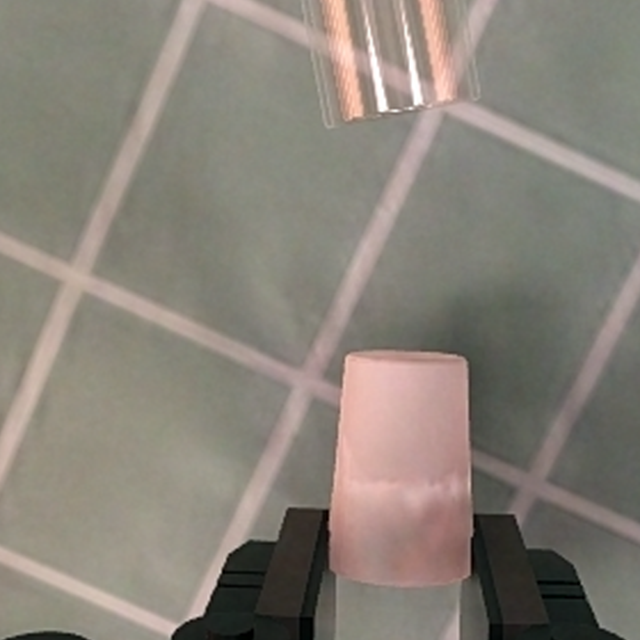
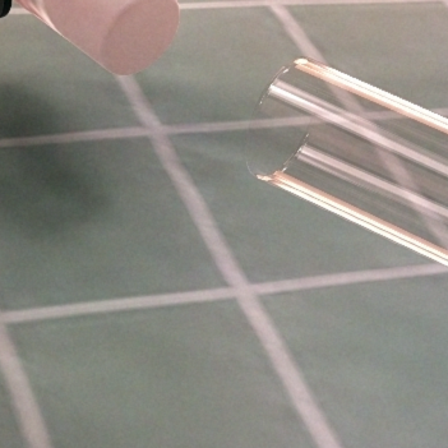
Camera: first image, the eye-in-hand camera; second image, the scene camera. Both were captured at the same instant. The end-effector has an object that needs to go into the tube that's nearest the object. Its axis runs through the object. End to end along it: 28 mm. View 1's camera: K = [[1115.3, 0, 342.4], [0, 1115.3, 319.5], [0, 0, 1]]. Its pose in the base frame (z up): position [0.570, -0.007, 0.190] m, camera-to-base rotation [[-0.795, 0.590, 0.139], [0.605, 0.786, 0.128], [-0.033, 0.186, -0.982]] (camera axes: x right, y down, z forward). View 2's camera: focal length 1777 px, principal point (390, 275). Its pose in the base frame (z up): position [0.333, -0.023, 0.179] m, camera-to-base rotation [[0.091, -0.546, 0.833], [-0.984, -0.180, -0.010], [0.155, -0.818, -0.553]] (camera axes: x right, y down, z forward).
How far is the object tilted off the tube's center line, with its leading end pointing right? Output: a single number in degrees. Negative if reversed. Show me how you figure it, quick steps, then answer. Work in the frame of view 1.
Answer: Leading end at (406, 354)
20 mm back along its center line: (401, 506)
If it were straight, that would be at (432, 498)
The difference has a component of 31.5 px left
At about 7.54 px/mm, that's 31.5 / 7.54 = 4.2 mm
Its tail end leans asin(4.2 / 20) = 12° that way, so its leading end points right
=> 12

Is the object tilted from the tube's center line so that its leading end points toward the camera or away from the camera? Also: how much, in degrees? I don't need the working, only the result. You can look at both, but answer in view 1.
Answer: Away, 9°
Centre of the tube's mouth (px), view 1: (402, 113)
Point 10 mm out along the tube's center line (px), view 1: (416, 191)
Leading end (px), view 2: (143, 35)
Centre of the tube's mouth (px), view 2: (282, 117)
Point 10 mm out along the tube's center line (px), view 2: (229, 93)
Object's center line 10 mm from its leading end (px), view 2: (104, 2)
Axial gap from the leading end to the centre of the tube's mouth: 30.6 mm
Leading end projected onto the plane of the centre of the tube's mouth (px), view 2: (301, 106)
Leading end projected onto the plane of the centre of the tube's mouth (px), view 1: (363, 120)
